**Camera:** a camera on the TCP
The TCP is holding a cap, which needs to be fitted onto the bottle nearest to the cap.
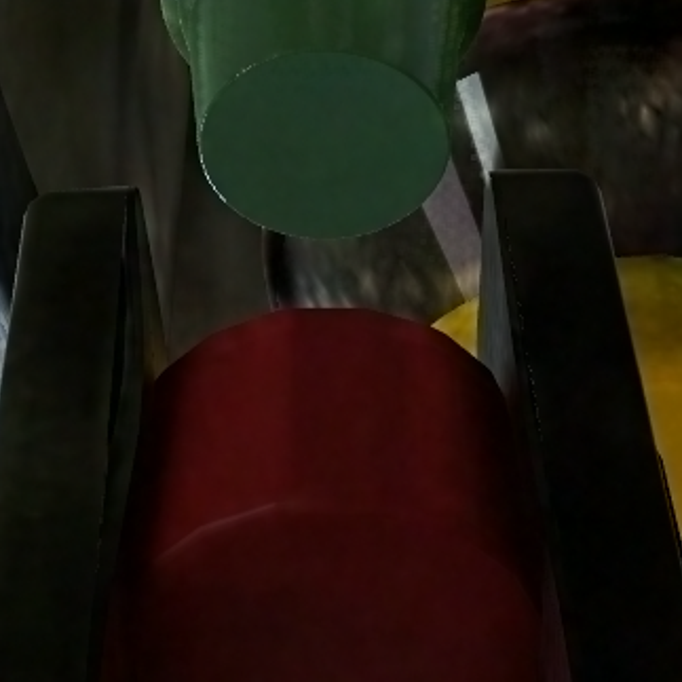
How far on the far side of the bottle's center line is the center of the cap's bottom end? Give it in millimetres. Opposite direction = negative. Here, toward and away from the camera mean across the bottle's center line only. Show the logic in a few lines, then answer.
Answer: Leading end at [324, 450], bottle at [324, 150]
Gap along the axis ≈ 25.1 mm
Pushed straight on, it lands at [325, 170]
Its miss has a component of 20.5 px farther from the camera
Scale that way ≈ 10.73 px/mm
Offset = 20.5 / 10.73 = 1.9 mm
Answer: 1.9
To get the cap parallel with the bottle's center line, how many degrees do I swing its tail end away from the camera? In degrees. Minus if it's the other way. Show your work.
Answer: Leading end at [324, 450]
10 mm back along its center line: [328, 584]
If it were straight, that would be at [324, 593]
The difference has a component of 8.1 px closer to the camera
At about 10.64 px/mm, that's 8.1 / 10.64 = 0.8 mm
Its tail end leans asin(0.8 / 10) = 5° that way, so its leading end points farther from the camera
Answer: 5
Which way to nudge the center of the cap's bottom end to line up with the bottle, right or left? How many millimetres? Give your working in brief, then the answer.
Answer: Leading end at [324, 450], bottle at [324, 150]
Gap along the axis ≈ 25.1 mm
Pushed straight on, it lands at [325, 170]
Its miss has a component of 1.0 px right
Scale that way ≈ 14.25 px/mm
Offset = 1.0 / 14.25 = 0.1 mm
Answer: 0.1 mm left
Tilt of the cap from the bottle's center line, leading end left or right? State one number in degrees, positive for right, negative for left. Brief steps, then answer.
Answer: Leading end at [324, 450]
10 mm back along its center line: [328, 584]
If it were straight, that would be at [324, 593]
The difference has a component of 3.8 px right
At about 18.21 px/mm, that's 3.8 / 18.21 = 0.2 mm
Its tail end leans asin(0.2 / 10) = 1° that way, so its leading end points left
Answer: -1
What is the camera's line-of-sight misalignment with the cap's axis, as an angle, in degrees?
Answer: 47
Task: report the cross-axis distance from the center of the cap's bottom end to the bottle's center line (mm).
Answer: 1.9
